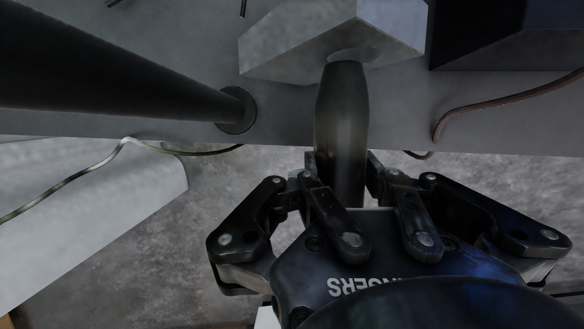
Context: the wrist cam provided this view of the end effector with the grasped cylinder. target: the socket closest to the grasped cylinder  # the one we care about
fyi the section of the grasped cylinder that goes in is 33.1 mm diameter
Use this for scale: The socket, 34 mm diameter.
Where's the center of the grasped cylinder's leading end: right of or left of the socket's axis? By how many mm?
Left, 6.4 mm

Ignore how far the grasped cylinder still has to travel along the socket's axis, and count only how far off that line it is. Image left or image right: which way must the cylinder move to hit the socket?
Image right

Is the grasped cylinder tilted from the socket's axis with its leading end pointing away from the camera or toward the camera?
Toward

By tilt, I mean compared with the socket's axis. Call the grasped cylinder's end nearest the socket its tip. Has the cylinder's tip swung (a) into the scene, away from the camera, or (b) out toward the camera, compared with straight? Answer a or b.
b

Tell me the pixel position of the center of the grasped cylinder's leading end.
[342, 63]

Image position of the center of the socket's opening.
[353, 57]

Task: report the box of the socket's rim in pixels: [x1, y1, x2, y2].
[327, 47, 380, 65]

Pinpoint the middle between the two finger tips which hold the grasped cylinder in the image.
[335, 161]

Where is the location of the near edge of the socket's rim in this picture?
[353, 47]

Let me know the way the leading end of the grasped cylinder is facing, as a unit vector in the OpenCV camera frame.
[-0.02, -0.97, -0.26]

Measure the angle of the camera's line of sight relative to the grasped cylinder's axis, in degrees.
79°

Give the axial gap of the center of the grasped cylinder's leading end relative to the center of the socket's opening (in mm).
3.2 mm

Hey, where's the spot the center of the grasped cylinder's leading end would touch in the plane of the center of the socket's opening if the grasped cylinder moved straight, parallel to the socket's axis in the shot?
[343, 58]

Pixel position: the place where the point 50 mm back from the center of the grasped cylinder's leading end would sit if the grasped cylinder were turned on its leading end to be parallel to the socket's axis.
[341, 138]
